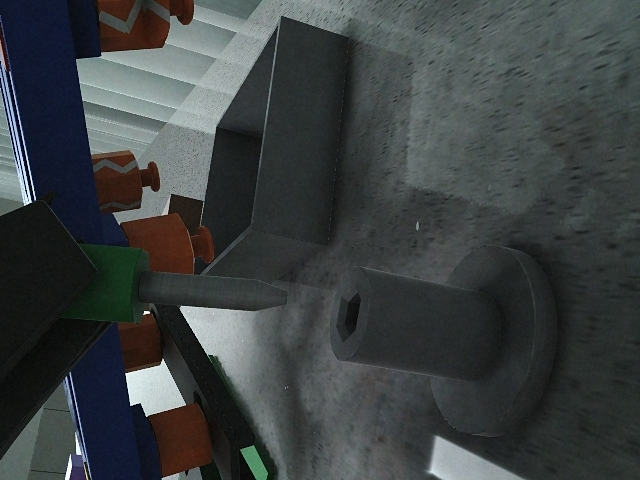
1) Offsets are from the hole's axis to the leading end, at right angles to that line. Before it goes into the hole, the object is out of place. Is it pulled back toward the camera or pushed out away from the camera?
Pulled back

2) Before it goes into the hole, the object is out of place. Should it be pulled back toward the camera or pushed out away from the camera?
Pushed out

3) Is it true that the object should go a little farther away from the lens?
Yes

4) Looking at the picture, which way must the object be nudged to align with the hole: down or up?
Down

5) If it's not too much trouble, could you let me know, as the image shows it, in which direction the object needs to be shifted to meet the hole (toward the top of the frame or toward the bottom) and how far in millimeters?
Toward the bottom of the frame, 1 mm

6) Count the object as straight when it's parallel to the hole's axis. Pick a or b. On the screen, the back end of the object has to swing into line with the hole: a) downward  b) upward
b

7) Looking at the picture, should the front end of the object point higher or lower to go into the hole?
lower

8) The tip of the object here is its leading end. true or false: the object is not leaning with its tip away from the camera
true

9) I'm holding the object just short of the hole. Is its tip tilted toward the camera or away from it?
Toward the camera.
